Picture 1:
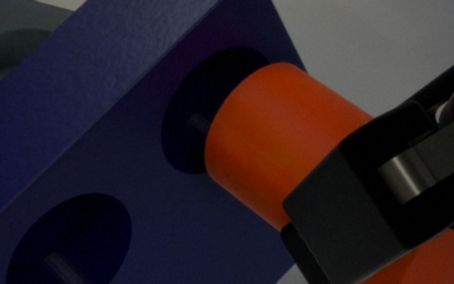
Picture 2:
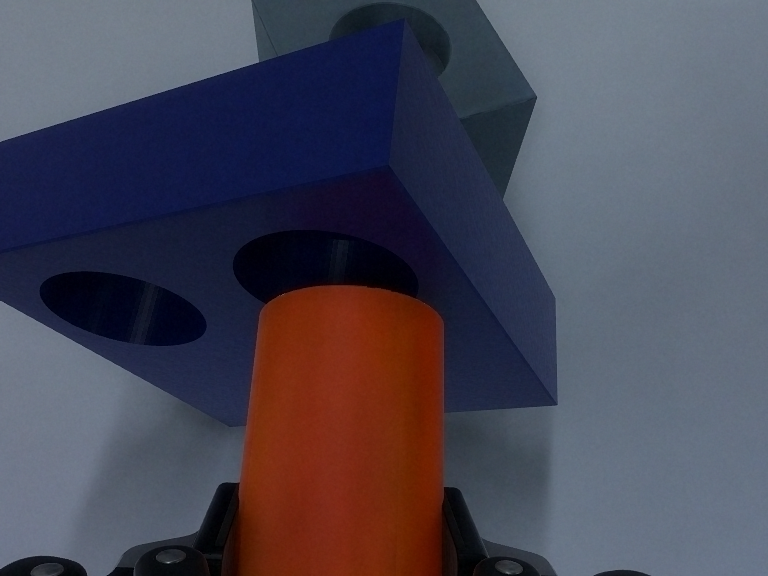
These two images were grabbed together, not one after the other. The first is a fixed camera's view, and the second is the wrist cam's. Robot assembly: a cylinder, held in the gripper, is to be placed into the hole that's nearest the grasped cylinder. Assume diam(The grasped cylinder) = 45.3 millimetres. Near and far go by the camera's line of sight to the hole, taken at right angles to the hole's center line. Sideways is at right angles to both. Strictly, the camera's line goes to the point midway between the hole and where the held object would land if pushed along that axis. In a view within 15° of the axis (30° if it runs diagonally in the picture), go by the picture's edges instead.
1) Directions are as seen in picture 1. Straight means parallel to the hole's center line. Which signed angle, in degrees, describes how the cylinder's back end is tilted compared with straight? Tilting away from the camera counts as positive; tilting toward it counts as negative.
+4.3°

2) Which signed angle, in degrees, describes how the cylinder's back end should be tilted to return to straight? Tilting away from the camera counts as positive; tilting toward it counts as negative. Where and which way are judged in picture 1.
-4.3°

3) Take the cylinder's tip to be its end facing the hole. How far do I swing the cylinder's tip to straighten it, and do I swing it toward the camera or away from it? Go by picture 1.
4.3°, away from the camera

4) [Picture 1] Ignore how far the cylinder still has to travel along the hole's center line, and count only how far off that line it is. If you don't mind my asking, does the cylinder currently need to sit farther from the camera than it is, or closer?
closer

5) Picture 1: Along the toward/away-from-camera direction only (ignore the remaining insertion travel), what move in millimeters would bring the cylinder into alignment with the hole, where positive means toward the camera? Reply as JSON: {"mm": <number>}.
{"mm": 7.3}

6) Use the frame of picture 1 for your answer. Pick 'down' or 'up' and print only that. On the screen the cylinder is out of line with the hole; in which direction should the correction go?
down
